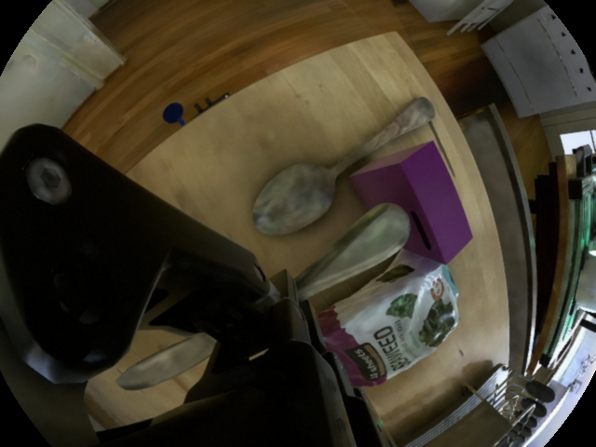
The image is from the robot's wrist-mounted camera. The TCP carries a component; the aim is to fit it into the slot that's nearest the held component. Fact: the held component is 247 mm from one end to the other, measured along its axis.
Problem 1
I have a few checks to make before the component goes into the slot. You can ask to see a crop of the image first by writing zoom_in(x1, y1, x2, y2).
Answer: zoom_in(280, 100, 490, 310)
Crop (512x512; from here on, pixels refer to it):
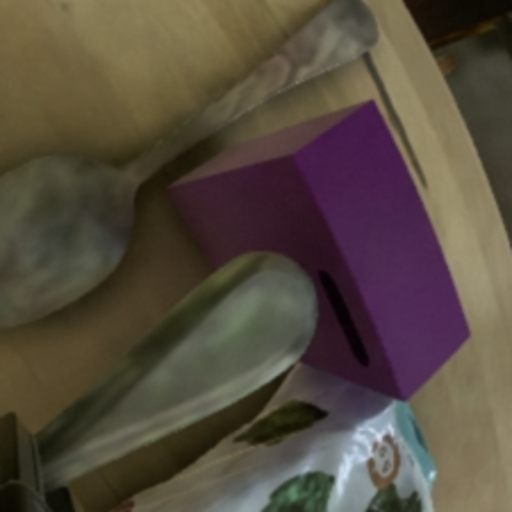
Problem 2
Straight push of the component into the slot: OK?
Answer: No. Tilt the component's back end 4.3° nearer to the camera, pivoting on its leading end. Shift the component 12 mm toward the bottom of the picture and 11 mm further from the camera. Then guide it straight in.
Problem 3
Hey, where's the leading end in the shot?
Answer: (309, 279)
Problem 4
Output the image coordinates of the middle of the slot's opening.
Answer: (345, 320)
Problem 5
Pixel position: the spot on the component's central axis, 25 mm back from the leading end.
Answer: (215, 349)
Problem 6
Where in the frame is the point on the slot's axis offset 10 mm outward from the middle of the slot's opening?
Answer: (314, 345)
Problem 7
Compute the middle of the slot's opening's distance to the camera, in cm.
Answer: 13.2 cm
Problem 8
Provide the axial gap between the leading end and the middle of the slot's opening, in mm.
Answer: 6
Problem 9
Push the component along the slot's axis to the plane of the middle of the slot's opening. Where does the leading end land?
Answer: (330, 262)
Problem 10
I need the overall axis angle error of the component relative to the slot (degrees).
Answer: 4.3
